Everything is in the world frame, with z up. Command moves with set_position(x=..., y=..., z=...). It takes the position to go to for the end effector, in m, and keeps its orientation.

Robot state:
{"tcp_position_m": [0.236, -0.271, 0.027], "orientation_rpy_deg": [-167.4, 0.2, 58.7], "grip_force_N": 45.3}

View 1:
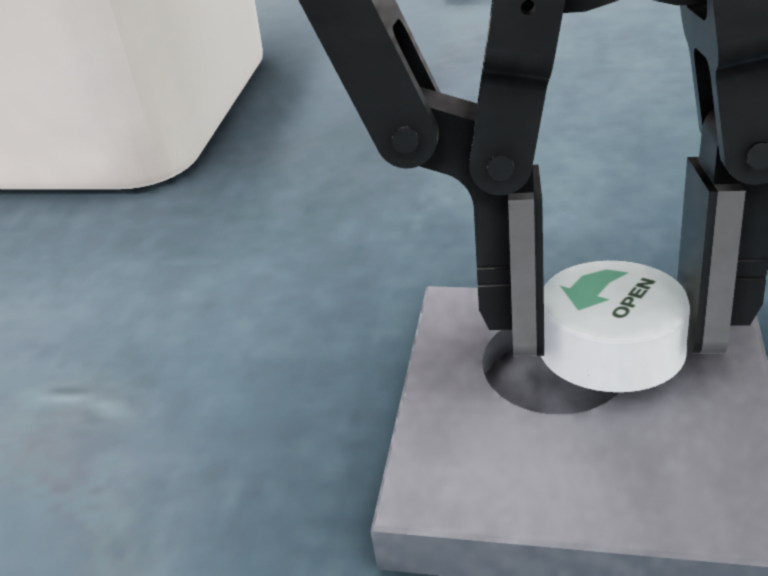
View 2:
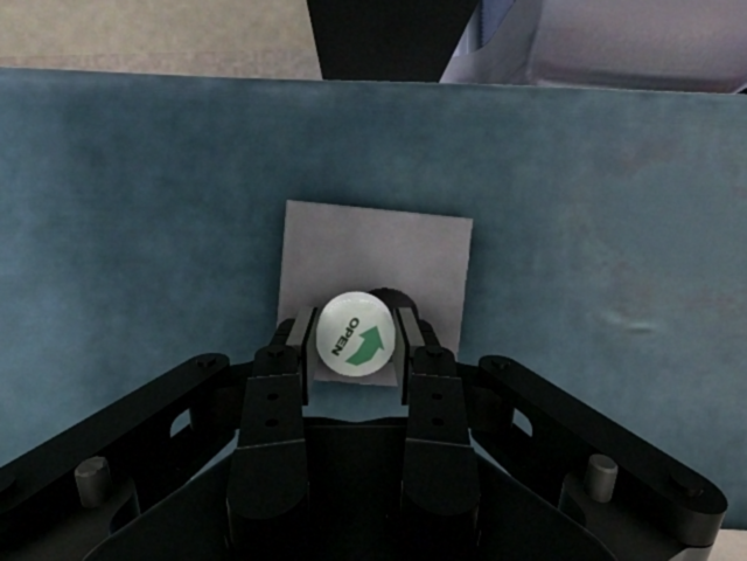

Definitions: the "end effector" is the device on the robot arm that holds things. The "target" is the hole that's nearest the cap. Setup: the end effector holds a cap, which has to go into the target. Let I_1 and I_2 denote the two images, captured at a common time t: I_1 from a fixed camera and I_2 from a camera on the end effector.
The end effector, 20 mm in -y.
set_position(x=0.236, y=-0.291, z=0.027)

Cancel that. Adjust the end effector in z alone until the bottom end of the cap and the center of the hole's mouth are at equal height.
set_position(x=0.236, y=-0.271, z=0.023)
